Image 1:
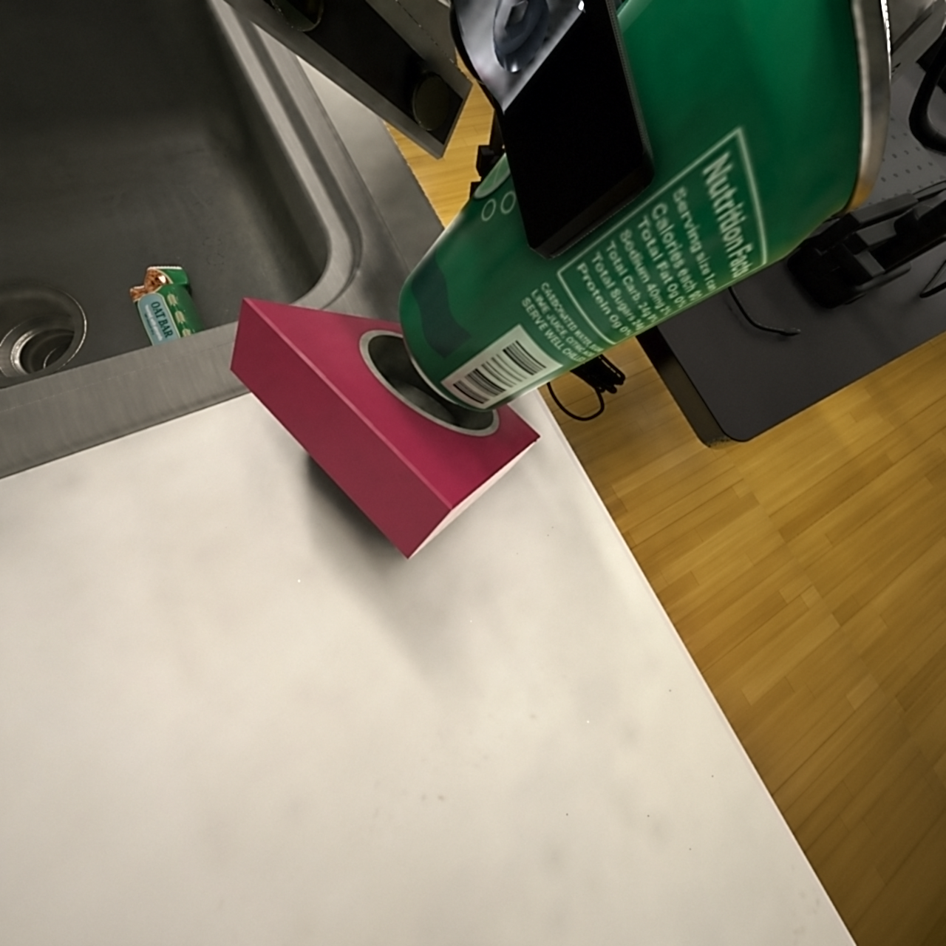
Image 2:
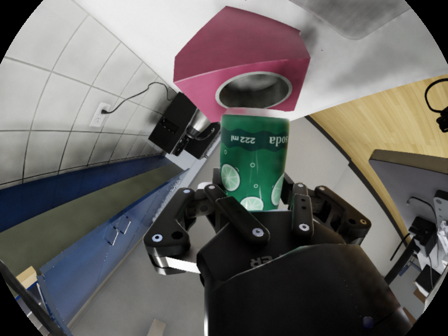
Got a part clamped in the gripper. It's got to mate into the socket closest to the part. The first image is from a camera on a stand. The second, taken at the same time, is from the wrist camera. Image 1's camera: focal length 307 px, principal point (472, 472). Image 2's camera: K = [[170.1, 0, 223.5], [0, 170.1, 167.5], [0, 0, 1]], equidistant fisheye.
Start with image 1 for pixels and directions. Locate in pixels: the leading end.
(451, 352)
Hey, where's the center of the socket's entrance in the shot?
(436, 380)
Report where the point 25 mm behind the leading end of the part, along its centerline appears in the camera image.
(496, 315)
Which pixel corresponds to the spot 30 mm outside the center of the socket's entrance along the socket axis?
(475, 318)
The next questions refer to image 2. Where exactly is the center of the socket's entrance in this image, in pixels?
(254, 95)
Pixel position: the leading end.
(256, 108)
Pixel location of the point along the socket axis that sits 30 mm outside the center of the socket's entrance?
(259, 126)
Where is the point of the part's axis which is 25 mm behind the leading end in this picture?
(254, 137)
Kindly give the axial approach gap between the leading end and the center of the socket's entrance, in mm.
14.1
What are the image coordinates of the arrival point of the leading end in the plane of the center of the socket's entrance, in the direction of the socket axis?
(253, 94)
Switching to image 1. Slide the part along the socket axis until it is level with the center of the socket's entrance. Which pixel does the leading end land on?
(435, 379)
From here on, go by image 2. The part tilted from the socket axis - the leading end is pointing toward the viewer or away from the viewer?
toward
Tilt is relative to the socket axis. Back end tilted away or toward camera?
away
